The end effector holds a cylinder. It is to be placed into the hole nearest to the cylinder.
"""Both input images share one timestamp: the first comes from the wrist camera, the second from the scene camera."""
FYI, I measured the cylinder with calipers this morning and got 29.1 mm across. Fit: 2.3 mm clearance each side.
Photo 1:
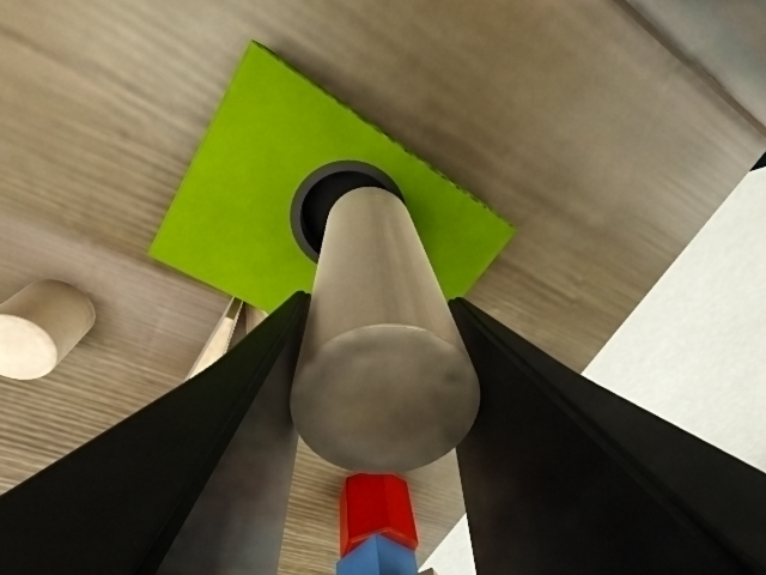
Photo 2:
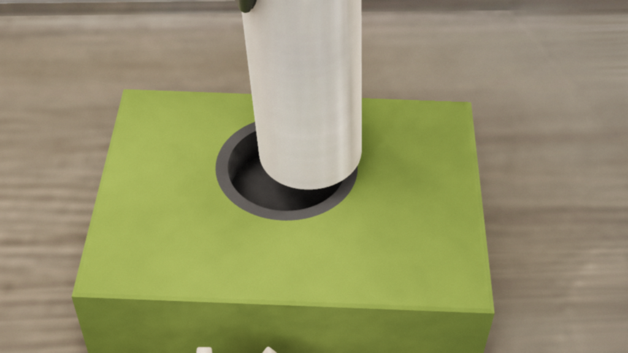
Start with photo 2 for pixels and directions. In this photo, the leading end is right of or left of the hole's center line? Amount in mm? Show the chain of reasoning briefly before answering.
Leading end at [310, 151], hole at [286, 165]
Gap along the axis ≈ 4.4 mm
Pushed straight in, it lands at [310, 161]
Its miss has a component of 23.3 px right
Scale that way ≈ 3.49 px/mm
Offset = 23.3 / 3.49 = 6.7 mm
So: Right, 6.7 mm
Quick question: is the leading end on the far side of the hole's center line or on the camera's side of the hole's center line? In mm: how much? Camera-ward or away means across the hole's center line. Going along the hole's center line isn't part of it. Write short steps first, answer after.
Photo 2: leading end at [310, 151], hole at [286, 165]
Photo 1: leading end at [369, 229], hole at [349, 220]
Let g be the gap along the axis, d the offset away from photo 2's camera, and s the offset to the right in photo 2
s ≈ 6.7 mm
In photo 2 it looks 4.2 mm out along the axis: 0.68 g + 0.73 d - 0.01 s = 4.2
In photo 1 it looks 4.0 mm out along the axis: 0.3 g - 0.75 d + 0.59 s = 4.0
Solving: g = 4.4 mm, d = 1.7 mm
So: Far side, 1.7 mm
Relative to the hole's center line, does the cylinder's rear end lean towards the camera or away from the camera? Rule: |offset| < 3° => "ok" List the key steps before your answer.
Leading end at [310, 151]
50 mm back along its center line: [301, 11]
If it were straight, that would be at [313, 9]
The difference has a component of 1.9 px towards the camera
At about 2.55 px/mm, that's 1.9 / 2.55 = 0.7 mm
Its rear end leans asin(0.7 / 50) = 1° that way, so its leading end points away from the camera
So: ok
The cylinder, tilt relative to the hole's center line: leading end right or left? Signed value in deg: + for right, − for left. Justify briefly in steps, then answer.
Leading end at [310, 151]
50 mm back along its center line: [301, 11]
If it were straight, that would be at [313, 9]
The difference has a component of 11.7 px left
At about 4.09 px/mm, that's 11.7 / 4.09 = 2.9 mm
Its rear end leans asin(2.9 / 50) = 3° that way, so its leading end points right
So: 3
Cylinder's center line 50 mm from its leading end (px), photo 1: [375, 294]
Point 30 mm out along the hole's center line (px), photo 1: [353, 251]
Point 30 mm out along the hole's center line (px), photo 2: [286, 88]
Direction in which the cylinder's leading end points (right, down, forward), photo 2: [0.04, 0.66, 0.75]
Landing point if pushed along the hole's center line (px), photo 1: [368, 225]
